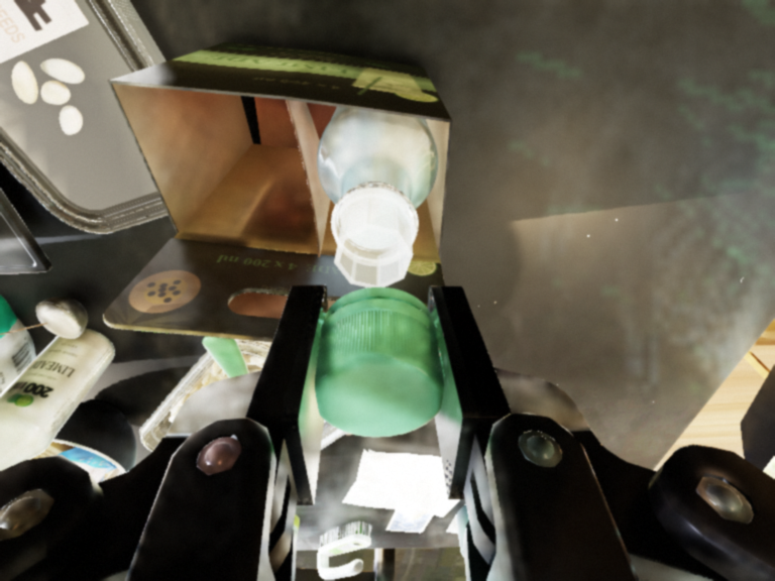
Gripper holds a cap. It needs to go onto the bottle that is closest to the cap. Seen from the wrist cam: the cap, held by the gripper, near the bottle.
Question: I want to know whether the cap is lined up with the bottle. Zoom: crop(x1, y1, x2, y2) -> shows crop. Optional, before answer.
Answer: crop(270, 100, 540, 370)
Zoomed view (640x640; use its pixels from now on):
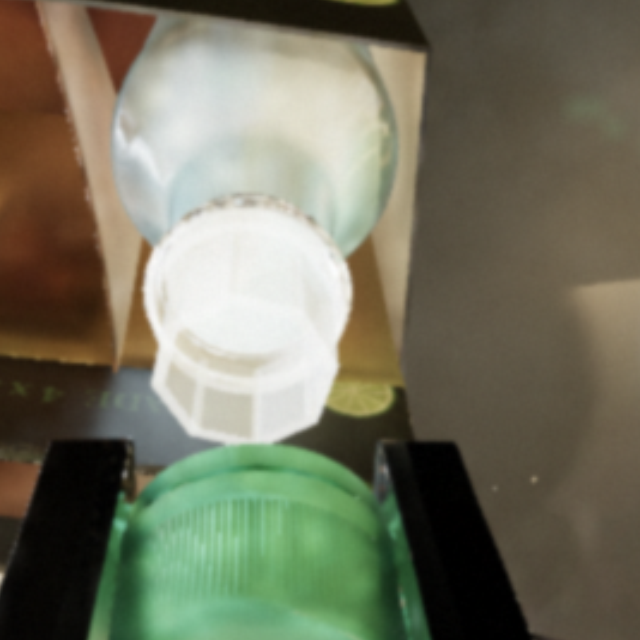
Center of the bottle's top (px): [244, 376]
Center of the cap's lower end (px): [256, 545]
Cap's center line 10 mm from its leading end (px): [257, 627]
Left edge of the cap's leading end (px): [122, 543]
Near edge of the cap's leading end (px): [260, 441]
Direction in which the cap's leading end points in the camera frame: [-0.03, -0.62, 0.79]
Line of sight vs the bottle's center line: 33°
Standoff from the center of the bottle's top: 0.023 m
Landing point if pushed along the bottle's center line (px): [259, 407]
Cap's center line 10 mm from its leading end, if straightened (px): [254, 627]

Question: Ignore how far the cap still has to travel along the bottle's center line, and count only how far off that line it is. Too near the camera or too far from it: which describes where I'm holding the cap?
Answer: Too far from it.

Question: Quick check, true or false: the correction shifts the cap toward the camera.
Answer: True

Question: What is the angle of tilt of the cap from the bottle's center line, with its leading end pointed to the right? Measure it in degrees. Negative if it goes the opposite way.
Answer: -1
